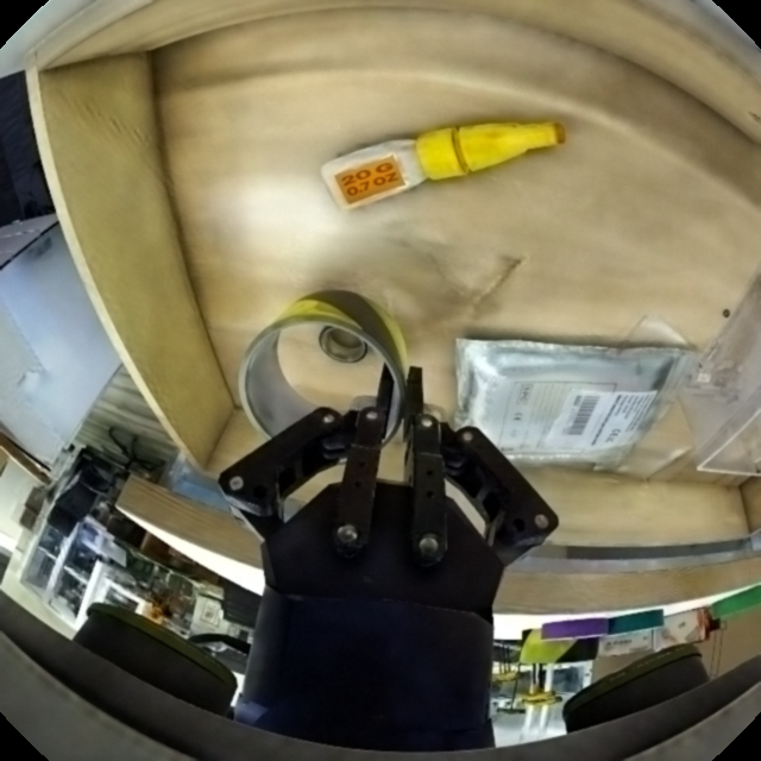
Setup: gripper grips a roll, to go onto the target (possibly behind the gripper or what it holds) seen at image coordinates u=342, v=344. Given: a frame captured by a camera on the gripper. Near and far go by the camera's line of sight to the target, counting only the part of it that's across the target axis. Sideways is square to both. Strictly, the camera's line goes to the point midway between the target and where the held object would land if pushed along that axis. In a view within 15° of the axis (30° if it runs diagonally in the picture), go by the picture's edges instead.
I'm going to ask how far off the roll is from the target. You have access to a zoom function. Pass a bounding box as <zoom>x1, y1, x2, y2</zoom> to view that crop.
<zoom>230, 260, 450, 480</zoom>
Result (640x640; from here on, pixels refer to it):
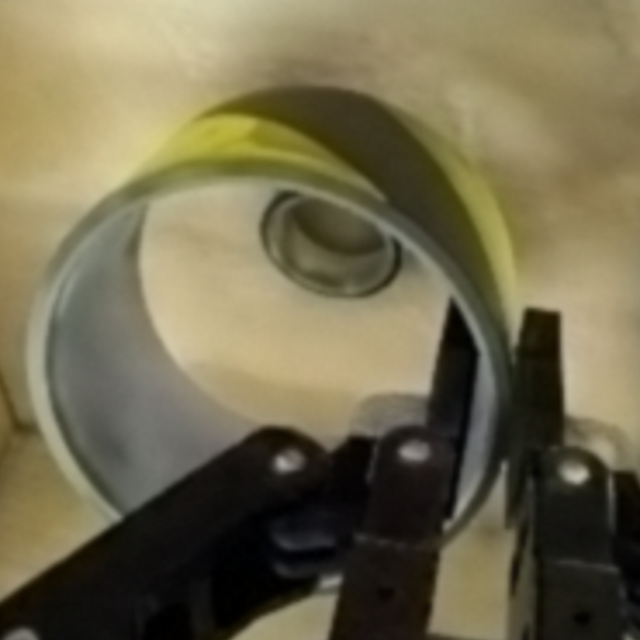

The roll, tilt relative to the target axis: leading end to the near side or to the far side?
far side

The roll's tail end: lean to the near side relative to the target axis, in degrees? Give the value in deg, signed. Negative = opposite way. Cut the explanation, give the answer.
+21

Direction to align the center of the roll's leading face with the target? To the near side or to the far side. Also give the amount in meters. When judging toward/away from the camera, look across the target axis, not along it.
0.0074 m to the far side

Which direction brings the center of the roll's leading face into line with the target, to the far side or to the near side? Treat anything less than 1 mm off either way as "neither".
far side

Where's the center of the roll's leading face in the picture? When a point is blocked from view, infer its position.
(312, 281)

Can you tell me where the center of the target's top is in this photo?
(330, 245)

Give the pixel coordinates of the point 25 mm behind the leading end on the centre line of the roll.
(289, 333)

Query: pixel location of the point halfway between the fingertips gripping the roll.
(497, 343)

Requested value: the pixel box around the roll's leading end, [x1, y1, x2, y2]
[123, 84, 514, 451]

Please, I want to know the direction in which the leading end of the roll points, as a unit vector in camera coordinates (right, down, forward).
[0.07, -0.46, 0.89]

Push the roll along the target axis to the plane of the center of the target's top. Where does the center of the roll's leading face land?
(335, 223)

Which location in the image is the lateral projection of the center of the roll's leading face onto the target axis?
(306, 304)

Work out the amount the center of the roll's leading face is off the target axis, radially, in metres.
0.0074
